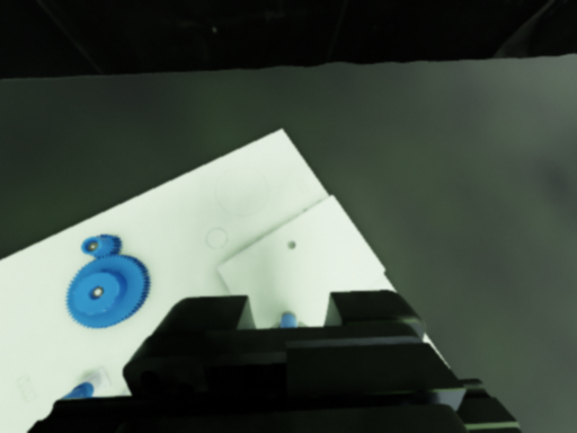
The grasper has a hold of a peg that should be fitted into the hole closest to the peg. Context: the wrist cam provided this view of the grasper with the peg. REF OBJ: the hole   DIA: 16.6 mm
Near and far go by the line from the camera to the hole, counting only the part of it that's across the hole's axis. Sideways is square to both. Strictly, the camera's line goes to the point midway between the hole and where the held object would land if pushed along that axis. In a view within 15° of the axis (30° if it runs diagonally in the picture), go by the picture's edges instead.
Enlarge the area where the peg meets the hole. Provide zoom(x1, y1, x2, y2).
zoom(240, 260, 360, 380)
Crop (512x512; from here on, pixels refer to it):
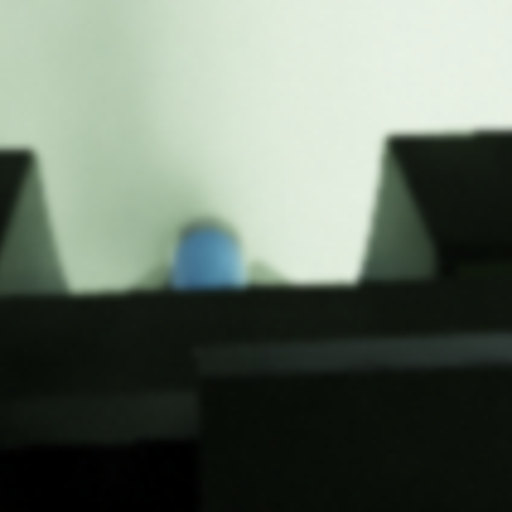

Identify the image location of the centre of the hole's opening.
[207, 256]

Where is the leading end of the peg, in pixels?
[207, 266]

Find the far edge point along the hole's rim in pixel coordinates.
[222, 293]

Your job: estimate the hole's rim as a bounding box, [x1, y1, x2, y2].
[170, 216, 243, 298]

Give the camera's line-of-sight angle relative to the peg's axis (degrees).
19 degrees

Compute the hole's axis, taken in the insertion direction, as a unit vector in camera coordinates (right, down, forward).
[-0.15, 0.22, 0.96]

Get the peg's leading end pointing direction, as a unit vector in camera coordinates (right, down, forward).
[-0.01, 0.22, 0.98]

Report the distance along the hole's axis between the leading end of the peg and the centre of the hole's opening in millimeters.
Can't tell exactly from this far: about 0 to 20 mm. A closer look would settle it.

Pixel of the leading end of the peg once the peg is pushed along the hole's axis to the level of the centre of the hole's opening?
[204, 258]

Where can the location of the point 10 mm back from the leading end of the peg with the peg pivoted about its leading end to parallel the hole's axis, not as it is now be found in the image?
[214, 284]

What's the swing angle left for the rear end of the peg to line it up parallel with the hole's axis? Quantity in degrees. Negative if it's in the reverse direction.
-7
